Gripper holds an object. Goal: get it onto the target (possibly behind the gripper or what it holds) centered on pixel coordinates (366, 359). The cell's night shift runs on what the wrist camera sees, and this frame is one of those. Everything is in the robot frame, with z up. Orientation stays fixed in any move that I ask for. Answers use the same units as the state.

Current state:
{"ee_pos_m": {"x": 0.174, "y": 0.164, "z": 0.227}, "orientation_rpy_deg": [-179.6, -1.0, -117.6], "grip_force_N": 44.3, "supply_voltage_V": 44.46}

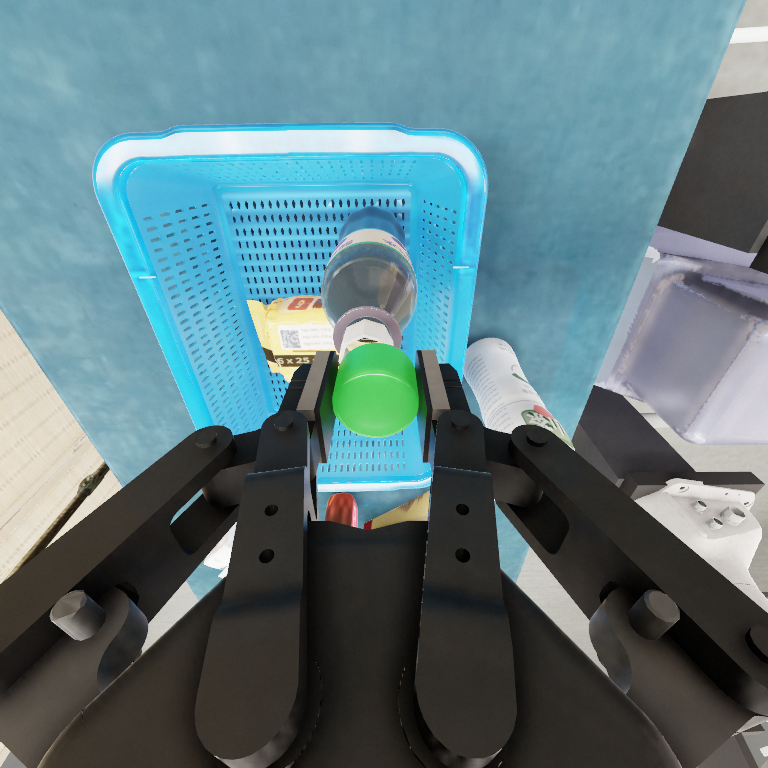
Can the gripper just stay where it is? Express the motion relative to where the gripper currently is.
{"x": 0.000, "y": 0.000, "z": 0.000}

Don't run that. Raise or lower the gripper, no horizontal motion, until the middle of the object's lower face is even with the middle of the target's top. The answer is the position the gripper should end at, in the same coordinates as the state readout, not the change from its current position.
{"x": 0.174, "y": 0.164, "z": 0.205}
